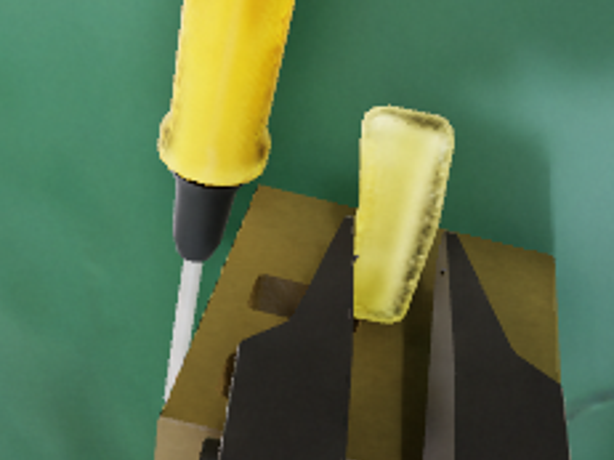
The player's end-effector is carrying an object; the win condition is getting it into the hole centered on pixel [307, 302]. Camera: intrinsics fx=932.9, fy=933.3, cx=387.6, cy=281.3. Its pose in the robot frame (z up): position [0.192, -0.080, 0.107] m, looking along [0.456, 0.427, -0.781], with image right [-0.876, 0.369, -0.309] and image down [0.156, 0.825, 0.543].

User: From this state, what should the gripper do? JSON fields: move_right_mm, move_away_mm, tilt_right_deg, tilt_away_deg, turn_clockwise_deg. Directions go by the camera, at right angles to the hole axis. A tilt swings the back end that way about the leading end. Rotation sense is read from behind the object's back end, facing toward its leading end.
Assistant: {"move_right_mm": -9.5, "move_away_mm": 0.4, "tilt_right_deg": 0, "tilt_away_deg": 0, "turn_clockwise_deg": 8}

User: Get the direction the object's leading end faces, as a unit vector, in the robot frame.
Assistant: [0.58, 0.81, 0.00]

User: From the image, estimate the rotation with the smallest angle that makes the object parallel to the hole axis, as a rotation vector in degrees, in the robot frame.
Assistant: [0, 0, 0]

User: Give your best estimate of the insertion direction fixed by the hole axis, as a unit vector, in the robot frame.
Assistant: [0.58, 0.82, 0.00]

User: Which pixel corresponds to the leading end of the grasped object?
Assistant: [367, 314]

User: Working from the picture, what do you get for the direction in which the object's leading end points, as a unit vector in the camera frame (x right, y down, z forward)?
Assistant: [-0.21, 0.76, 0.61]

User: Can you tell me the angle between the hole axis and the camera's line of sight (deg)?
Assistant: 50

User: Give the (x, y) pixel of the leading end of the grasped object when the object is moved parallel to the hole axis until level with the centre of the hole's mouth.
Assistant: [366, 318]

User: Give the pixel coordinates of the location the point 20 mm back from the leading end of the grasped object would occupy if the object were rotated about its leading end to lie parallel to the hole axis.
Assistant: [394, 209]

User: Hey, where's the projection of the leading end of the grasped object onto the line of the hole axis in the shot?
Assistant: [307, 298]
